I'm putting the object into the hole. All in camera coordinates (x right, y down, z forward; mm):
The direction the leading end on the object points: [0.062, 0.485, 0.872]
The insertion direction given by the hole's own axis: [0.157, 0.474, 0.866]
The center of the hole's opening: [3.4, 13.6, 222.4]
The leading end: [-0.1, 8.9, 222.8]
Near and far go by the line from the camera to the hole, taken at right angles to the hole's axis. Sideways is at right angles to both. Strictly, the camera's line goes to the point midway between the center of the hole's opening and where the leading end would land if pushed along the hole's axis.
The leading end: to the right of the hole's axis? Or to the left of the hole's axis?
Left
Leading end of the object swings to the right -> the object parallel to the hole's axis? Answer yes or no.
Yes
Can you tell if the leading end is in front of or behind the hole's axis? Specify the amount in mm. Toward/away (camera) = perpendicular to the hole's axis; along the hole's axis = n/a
5 mm behind
